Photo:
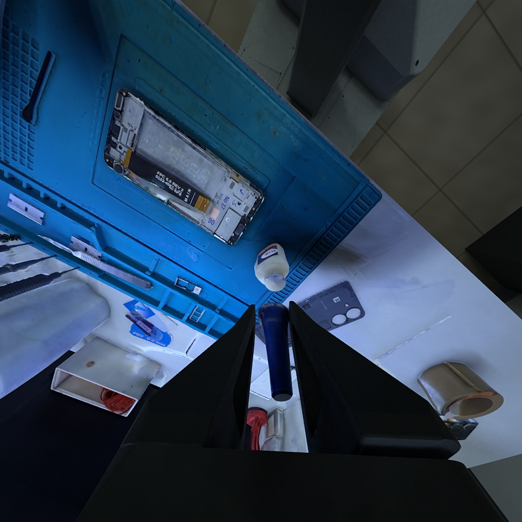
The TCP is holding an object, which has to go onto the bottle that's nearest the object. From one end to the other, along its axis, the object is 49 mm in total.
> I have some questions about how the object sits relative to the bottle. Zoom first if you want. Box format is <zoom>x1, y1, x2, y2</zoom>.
<zoom>210, 250, 440, 480</zoom>
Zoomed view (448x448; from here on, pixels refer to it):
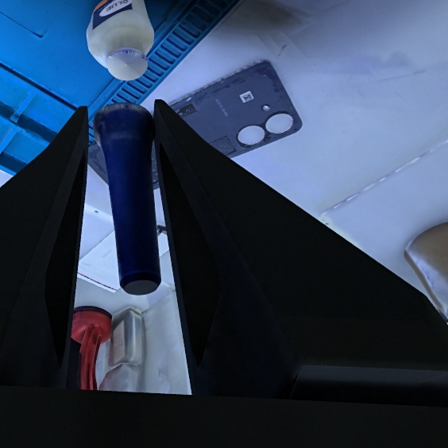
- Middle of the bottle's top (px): [126, 64]
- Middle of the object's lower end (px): [122, 122]
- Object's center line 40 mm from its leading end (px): [137, 244]
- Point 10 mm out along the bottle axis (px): [127, 77]
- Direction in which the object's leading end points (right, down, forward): [-0.02, -0.48, 0.88]
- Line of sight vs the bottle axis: 31 degrees
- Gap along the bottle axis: 23.9 mm
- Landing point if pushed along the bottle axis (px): [121, 85]
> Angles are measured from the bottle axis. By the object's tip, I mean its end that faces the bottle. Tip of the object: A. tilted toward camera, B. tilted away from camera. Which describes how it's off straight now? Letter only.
A
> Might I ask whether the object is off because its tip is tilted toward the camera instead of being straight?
Yes
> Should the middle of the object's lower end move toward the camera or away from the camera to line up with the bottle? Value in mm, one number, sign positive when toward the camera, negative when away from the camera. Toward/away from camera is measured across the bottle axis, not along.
10.4
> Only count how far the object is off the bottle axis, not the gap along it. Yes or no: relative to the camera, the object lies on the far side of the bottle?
Yes
